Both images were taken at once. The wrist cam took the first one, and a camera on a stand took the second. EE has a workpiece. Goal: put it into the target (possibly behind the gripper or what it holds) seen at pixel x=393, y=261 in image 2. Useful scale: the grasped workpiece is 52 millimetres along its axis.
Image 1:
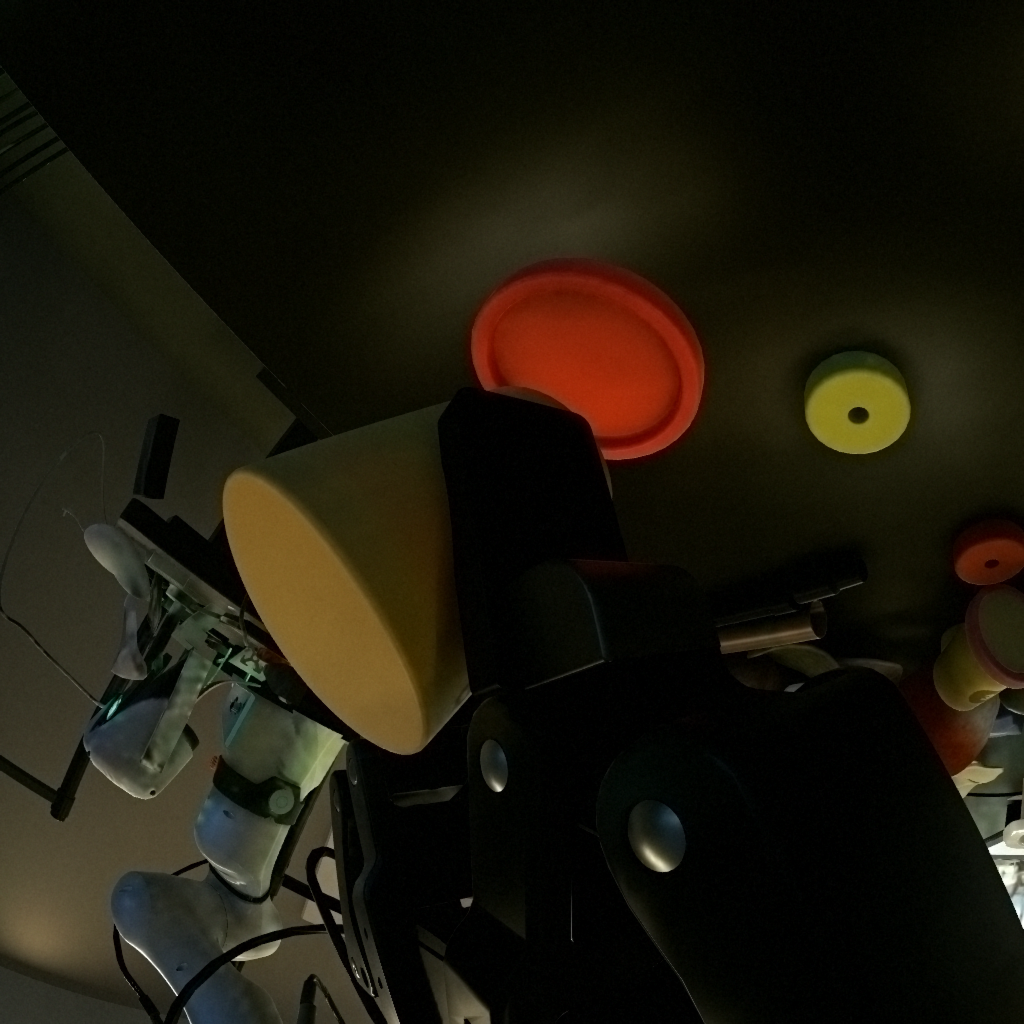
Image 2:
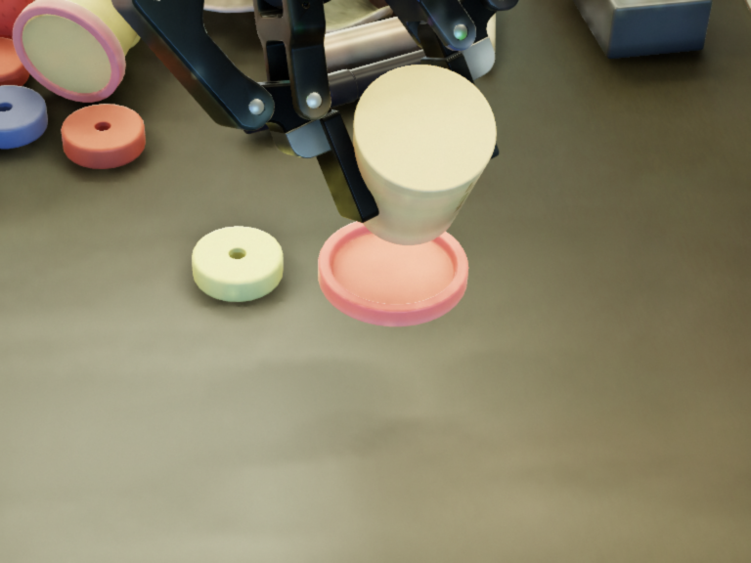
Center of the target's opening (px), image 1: (580, 379)
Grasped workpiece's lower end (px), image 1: (528, 478)
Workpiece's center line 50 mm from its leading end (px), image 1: (318, 616)
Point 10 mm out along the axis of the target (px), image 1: (567, 408)
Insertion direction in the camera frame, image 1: [0.36, -0.79, 0.50]
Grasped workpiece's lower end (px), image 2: (405, 197)
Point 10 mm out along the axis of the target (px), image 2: (394, 239)
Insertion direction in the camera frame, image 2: [-0.03, 0.76, 0.65]
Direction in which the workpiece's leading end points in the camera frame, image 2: [-0.11, 0.38, 0.92]
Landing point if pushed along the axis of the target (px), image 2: (402, 259)
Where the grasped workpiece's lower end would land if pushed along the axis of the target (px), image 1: (570, 386)
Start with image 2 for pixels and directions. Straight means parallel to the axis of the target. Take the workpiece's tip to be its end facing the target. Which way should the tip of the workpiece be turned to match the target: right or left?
Right
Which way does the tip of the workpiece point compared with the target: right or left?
Left
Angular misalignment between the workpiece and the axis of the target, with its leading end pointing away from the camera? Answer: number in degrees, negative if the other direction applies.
27
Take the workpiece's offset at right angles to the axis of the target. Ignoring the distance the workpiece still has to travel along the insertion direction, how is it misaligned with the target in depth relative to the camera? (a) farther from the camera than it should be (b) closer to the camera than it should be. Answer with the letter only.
a
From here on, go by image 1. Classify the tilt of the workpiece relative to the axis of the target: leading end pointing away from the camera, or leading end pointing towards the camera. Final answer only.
Away
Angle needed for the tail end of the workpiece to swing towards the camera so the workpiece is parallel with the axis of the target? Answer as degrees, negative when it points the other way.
-17
